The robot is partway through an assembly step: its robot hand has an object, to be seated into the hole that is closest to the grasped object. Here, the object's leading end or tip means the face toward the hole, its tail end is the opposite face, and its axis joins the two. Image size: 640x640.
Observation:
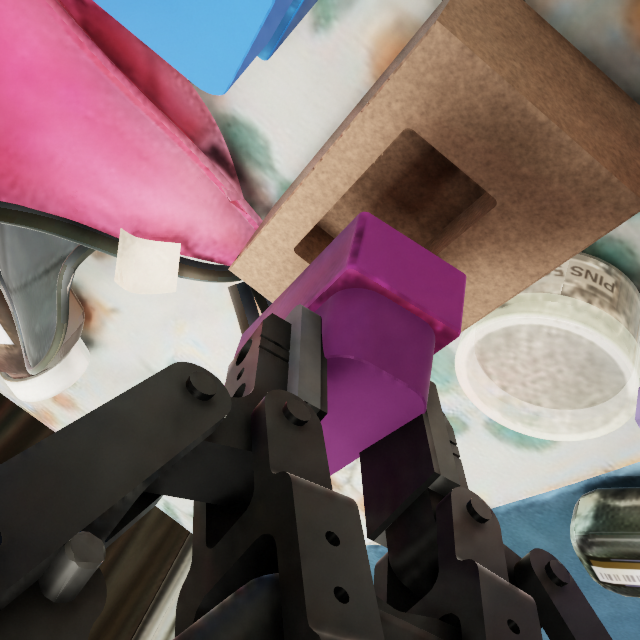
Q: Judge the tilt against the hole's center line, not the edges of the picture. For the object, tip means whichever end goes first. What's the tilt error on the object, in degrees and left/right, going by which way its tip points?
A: 11° left
